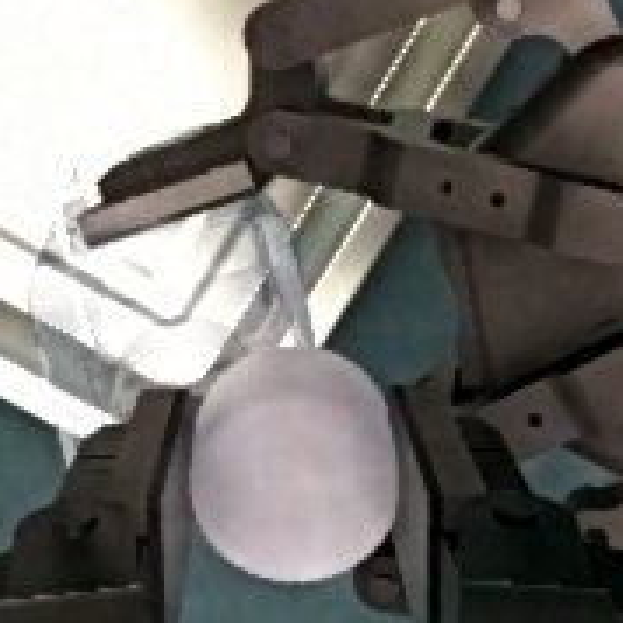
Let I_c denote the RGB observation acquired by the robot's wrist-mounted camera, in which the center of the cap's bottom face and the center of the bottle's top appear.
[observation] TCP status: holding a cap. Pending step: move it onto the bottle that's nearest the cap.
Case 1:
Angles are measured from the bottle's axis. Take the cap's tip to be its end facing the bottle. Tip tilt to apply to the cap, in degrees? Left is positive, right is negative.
+7°

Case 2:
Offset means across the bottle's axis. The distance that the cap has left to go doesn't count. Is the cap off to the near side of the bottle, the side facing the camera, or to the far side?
far

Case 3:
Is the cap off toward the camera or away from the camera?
away from the camera

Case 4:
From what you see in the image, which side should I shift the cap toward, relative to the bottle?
The left

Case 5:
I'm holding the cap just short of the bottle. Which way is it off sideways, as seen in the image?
Right.

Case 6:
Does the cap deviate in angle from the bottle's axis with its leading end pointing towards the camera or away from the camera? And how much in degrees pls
towards, 3°
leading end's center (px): [293, 436]
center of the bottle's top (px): [186, 381]
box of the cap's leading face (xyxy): [195, 343, 392, 525]
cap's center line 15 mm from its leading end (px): [296, 488]
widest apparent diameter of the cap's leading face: 198 px
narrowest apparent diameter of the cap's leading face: 181 px
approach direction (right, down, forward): [-0.12, -0.14, 0.98]
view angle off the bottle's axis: 20°
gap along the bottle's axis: 23.1 mm
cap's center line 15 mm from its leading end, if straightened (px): [308, 480]
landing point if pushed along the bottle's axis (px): [275, 382]
